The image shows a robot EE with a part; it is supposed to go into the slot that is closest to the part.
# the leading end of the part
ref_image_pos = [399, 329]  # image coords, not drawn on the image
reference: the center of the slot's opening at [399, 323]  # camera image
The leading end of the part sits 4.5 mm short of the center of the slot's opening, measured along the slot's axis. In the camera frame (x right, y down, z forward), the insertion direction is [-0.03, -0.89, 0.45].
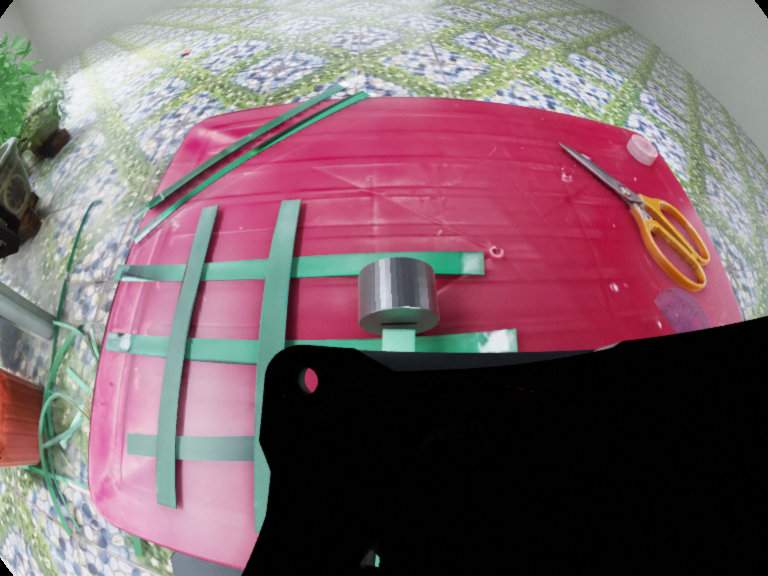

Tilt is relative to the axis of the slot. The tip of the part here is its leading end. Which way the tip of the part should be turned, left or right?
It should be turned to the left.
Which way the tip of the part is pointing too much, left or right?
It points too much to the right.
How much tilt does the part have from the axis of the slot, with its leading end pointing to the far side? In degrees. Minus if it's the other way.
-0.4
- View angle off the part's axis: 71.3°
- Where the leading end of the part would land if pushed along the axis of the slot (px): [398, 320]
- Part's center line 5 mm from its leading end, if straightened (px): [399, 339]
